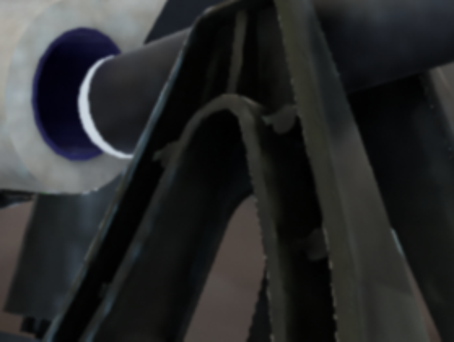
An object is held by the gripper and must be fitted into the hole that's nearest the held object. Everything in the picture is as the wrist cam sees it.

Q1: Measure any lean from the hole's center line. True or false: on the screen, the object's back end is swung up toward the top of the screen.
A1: True
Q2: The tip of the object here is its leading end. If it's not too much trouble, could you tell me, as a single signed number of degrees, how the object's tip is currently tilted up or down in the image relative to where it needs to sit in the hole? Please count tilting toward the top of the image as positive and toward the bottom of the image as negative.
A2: -14°
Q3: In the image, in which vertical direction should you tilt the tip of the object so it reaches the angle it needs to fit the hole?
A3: Up
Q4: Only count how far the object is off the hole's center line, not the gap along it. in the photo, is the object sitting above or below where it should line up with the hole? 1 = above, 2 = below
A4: 2
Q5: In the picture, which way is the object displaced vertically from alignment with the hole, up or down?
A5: Down
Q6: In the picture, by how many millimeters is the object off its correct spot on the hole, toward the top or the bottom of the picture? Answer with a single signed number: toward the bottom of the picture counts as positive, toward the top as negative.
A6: +2.1 mm
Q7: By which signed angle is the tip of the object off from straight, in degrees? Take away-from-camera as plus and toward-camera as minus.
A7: +4°
